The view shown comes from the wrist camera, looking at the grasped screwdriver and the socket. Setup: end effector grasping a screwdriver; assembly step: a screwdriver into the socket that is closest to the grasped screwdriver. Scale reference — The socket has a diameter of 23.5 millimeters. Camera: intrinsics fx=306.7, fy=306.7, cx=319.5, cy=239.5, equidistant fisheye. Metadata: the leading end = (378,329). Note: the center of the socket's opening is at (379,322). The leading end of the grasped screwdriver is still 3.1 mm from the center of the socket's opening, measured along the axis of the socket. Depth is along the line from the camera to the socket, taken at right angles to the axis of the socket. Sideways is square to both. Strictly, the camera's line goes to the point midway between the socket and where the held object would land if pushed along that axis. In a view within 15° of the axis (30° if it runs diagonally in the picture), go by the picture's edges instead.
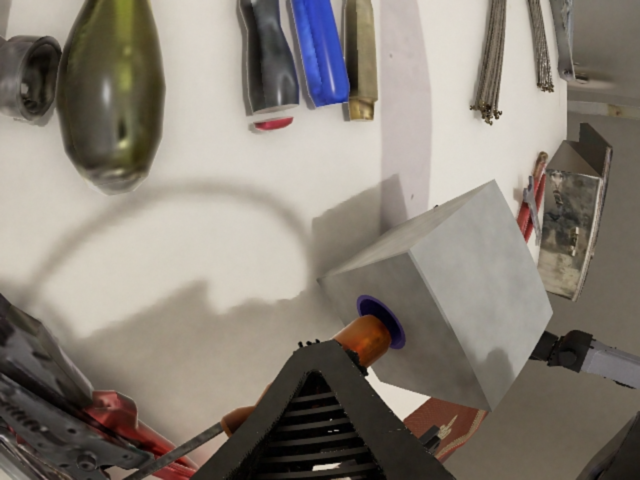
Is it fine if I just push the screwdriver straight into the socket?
Yes. It's lined up and straight, so push it straight in.
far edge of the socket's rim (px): (371,330)
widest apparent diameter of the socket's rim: 57 px
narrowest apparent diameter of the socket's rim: 25 px
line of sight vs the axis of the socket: 65 deg
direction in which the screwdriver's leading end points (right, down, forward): [0.78, -0.48, 0.40]
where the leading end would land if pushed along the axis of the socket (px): (384,324)
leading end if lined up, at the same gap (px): (374,327)
